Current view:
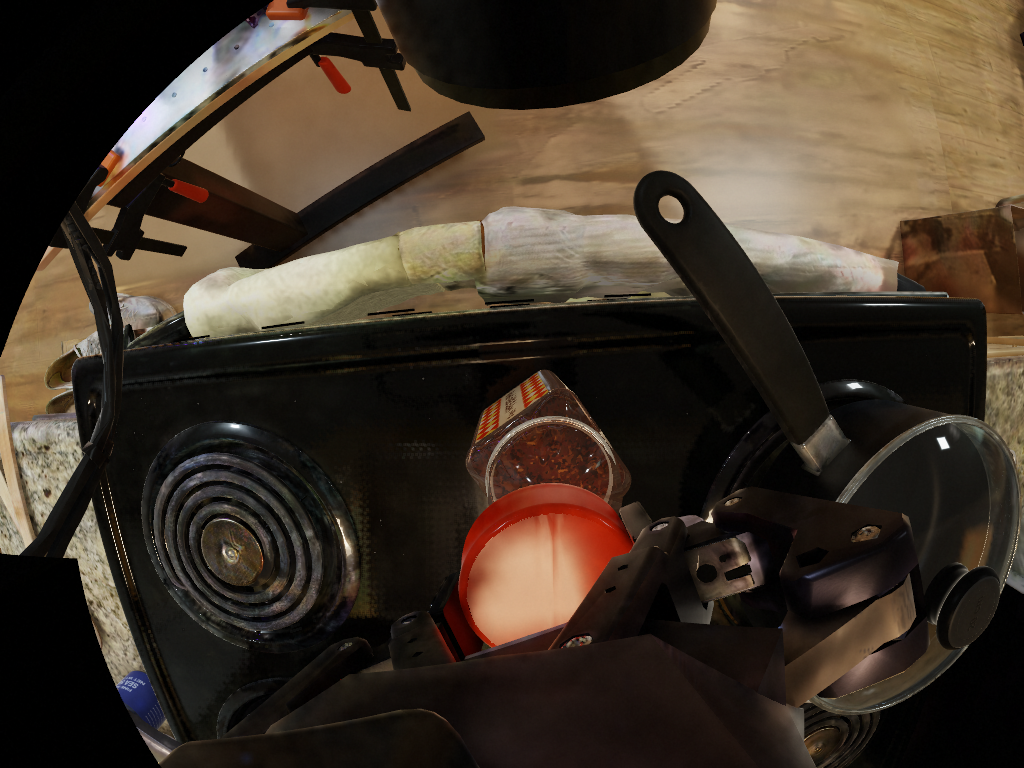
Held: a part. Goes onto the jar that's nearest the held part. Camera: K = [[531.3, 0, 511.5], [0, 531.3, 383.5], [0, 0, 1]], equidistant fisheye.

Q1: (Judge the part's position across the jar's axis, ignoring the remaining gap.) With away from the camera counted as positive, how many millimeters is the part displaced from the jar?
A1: 13.3 mm
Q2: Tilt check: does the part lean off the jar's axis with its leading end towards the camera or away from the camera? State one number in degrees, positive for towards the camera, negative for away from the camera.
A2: 0
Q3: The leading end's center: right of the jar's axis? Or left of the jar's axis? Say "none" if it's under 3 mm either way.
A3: left
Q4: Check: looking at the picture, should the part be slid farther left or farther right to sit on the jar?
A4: Farther right
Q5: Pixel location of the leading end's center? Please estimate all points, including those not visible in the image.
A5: (547, 562)
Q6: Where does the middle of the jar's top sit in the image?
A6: (556, 497)
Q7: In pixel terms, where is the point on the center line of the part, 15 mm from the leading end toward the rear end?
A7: (550, 582)
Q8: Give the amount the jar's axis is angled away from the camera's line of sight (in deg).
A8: 19
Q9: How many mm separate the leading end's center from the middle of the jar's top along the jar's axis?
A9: 24.7 mm
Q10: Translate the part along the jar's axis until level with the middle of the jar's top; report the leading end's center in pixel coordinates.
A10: (542, 534)
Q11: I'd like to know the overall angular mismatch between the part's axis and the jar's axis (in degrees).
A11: 0
